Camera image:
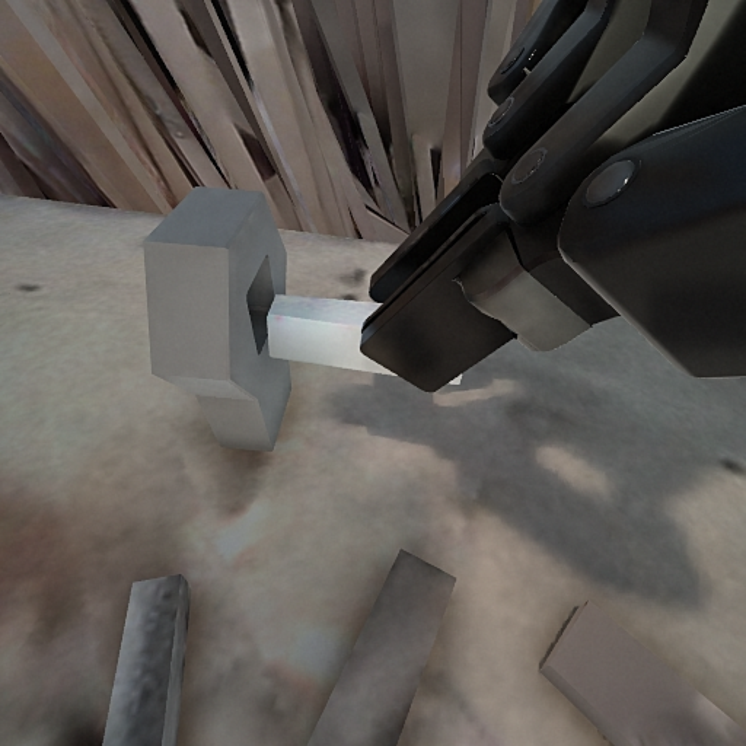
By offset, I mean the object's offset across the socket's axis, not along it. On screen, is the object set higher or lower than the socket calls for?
lower

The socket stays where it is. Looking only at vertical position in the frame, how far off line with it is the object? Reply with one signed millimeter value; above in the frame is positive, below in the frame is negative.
-4 mm

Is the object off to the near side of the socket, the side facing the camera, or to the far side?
far
